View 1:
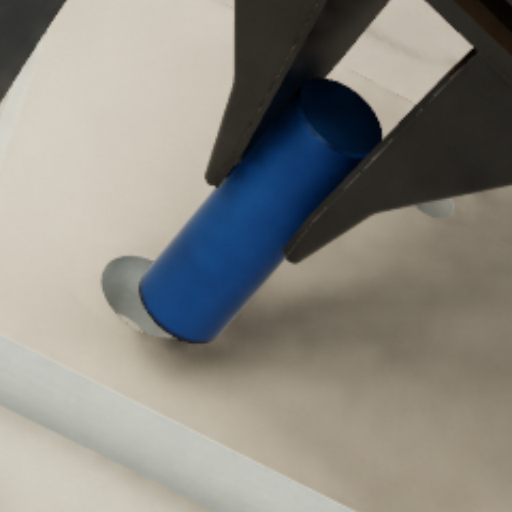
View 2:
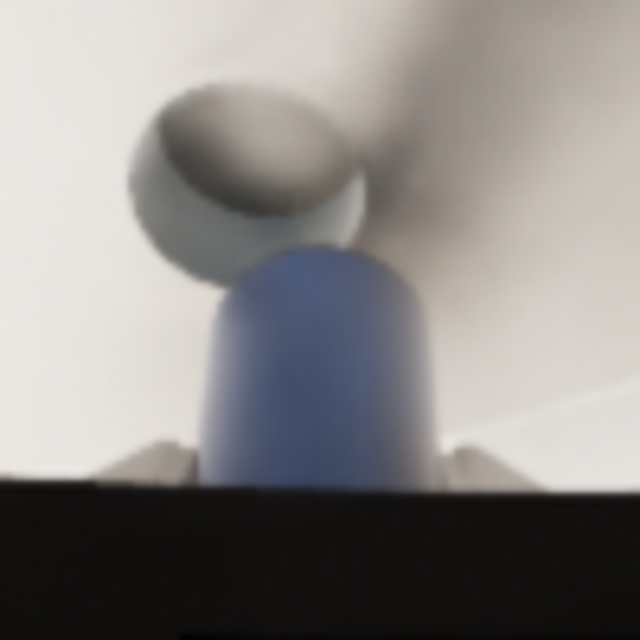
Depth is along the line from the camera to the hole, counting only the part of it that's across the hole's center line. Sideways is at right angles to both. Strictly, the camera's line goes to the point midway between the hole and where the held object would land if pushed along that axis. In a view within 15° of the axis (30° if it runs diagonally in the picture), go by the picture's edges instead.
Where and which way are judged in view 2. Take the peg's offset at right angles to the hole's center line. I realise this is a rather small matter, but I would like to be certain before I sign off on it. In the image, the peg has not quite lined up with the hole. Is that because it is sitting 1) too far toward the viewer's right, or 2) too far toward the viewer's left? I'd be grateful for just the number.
1
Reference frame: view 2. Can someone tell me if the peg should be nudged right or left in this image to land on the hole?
It should be nudged left.
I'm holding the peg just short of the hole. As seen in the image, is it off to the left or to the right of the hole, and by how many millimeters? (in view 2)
To the right, 8 mm
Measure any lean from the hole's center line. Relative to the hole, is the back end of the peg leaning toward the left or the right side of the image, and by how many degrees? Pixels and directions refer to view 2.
Toward the right side, 3 degrees
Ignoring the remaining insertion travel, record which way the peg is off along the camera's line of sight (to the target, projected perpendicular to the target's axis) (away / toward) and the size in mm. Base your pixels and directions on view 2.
Away, 7 mm
